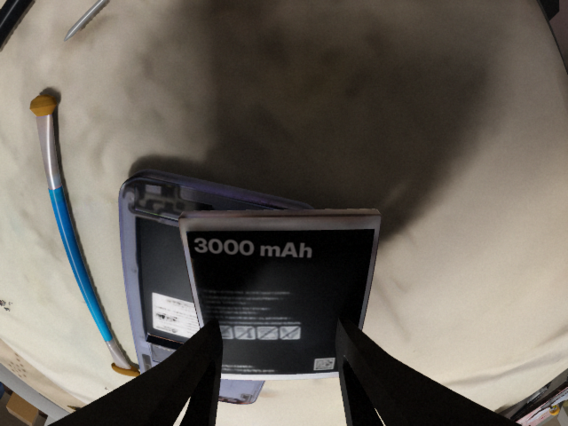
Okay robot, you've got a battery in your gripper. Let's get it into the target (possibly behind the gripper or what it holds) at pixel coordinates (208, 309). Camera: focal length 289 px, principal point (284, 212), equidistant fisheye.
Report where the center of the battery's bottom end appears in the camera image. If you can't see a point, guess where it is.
(281, 309)
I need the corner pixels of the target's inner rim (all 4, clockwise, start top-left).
(134, 215), (307, 254), (263, 366), (144, 341)
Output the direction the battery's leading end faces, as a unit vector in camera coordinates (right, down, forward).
[-0.02, -0.37, 0.93]
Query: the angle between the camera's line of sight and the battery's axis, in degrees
41 deg
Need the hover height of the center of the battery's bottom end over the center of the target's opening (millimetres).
12 mm
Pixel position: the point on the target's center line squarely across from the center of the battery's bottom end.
(203, 329)
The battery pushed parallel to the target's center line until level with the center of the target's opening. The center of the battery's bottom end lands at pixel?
(281, 287)
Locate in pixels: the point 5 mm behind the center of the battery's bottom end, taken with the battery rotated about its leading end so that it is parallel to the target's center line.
(281, 319)
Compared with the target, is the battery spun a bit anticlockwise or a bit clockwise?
anticlockwise
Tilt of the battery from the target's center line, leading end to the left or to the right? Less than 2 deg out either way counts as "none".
none
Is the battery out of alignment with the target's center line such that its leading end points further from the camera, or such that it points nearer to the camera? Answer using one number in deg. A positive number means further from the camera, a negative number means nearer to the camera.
6
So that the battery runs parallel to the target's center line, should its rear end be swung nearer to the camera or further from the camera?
Further
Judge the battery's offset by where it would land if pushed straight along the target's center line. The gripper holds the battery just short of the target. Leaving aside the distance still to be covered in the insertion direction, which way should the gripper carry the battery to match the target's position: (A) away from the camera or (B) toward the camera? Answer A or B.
A
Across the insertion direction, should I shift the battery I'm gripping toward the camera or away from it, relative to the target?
I should shift it away from the camera.
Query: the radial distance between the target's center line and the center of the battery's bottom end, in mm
35 mm
